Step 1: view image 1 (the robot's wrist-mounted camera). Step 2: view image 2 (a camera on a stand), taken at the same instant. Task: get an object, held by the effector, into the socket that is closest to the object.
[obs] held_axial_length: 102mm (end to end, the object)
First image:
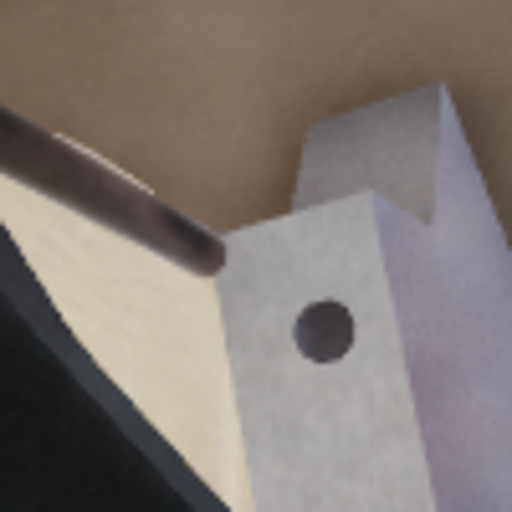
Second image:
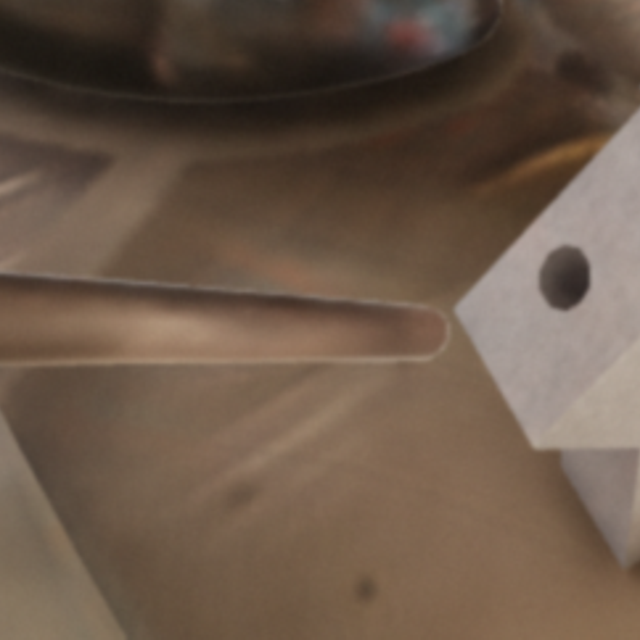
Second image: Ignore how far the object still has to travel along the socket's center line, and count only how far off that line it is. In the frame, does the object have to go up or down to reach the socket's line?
It has to go up in the frame.

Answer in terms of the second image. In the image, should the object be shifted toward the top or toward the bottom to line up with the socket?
Toward the top

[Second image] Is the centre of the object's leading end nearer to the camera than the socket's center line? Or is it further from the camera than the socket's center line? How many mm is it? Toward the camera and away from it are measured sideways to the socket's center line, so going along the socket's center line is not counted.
0 mm

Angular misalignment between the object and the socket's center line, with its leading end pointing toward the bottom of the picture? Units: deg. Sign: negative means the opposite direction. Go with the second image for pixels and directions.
-6

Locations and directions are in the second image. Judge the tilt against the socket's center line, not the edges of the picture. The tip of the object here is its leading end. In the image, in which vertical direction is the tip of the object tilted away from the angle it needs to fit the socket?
Up
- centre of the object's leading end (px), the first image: (215, 260)
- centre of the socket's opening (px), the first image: (324, 331)
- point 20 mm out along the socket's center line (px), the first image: (251, 298)
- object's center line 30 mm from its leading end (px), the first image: (60, 179)
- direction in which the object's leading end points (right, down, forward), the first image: [0.47, 0.41, 0.78]
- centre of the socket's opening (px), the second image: (564, 277)
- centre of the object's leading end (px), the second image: (441, 332)
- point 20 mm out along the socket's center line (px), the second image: (431, 244)
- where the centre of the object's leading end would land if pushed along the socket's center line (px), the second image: (548, 347)
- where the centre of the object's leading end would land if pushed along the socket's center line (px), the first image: (275, 288)

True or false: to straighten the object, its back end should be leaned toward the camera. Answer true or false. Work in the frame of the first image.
true

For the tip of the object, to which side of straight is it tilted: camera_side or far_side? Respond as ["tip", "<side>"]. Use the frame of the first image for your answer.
["tip", "camera_side"]
